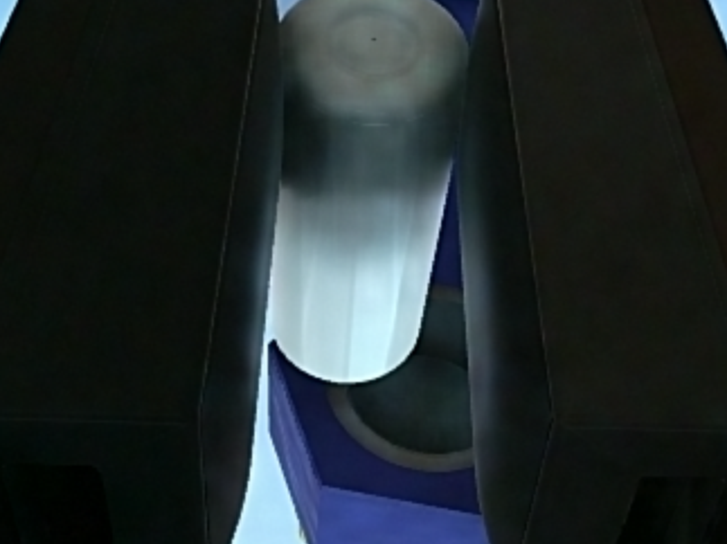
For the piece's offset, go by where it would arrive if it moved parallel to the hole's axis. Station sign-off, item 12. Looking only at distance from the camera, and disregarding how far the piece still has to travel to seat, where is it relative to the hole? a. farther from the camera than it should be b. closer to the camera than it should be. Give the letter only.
b
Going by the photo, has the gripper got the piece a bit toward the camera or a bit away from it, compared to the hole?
A bit toward the camera, 4 mm.
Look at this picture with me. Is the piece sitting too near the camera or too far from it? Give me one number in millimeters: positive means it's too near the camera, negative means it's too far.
+4 mm
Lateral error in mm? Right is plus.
-10 mm
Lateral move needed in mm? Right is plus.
10 mm
